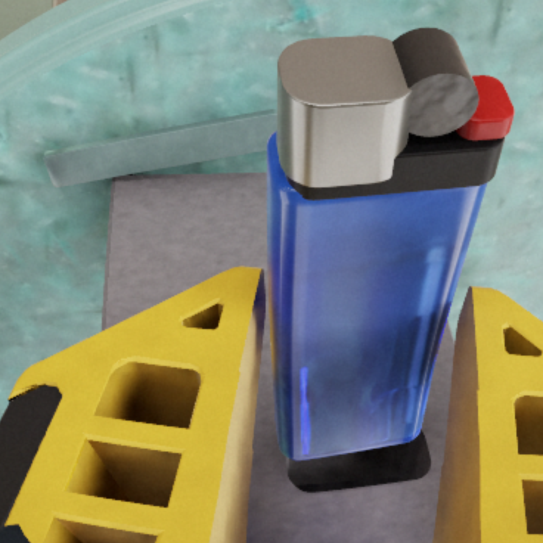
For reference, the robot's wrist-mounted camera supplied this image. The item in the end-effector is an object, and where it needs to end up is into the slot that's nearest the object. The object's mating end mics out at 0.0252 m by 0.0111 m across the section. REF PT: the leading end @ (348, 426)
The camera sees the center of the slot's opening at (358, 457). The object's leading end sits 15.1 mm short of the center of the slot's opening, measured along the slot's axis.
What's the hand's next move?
Tilt the object's back end 7° farther from the camera, pivoting on its leading end. Move the object 2.9 mm right and 3.5 mm farther from the camera. Then slide it straight in.

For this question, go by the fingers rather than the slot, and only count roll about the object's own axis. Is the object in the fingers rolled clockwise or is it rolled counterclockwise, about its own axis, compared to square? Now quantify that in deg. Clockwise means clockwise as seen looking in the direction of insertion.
Counterclockwise, 14°

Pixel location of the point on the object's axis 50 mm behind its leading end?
(374, 248)

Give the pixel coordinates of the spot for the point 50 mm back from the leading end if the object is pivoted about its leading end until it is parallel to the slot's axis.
(387, 213)

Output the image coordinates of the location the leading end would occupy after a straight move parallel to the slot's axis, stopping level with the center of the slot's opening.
(339, 469)
